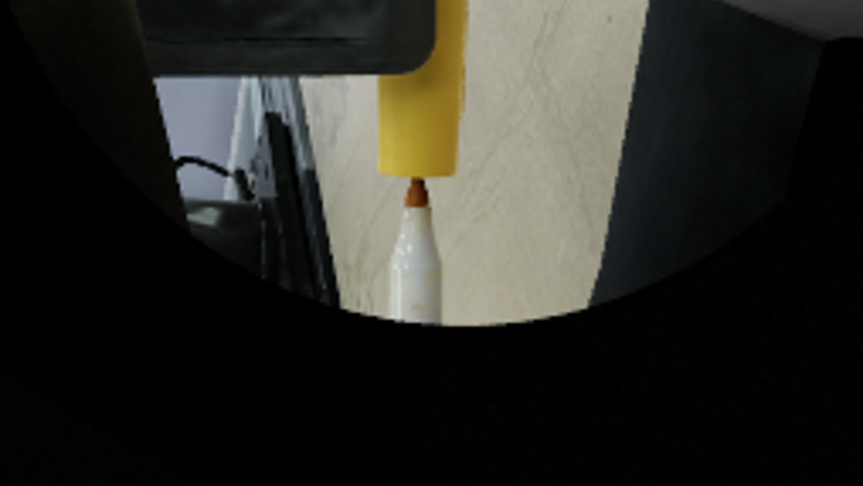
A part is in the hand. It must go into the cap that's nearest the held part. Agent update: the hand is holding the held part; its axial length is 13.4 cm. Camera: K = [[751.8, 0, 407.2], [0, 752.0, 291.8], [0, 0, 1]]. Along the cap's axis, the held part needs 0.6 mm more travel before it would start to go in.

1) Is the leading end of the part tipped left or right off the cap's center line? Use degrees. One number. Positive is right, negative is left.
-1

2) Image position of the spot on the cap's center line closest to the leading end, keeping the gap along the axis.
[417, 177]

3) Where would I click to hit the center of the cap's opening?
[418, 172]

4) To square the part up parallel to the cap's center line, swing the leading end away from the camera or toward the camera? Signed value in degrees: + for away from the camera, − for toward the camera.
-1

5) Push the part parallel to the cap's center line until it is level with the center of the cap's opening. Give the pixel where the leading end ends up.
[417, 169]

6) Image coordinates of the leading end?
[417, 173]

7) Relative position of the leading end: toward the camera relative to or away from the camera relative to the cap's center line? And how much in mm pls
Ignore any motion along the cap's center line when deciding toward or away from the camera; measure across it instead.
Hard to tell from this view: somewhere between 2.0 mm away and 16.0 mm away. A closer look or another angle would help.
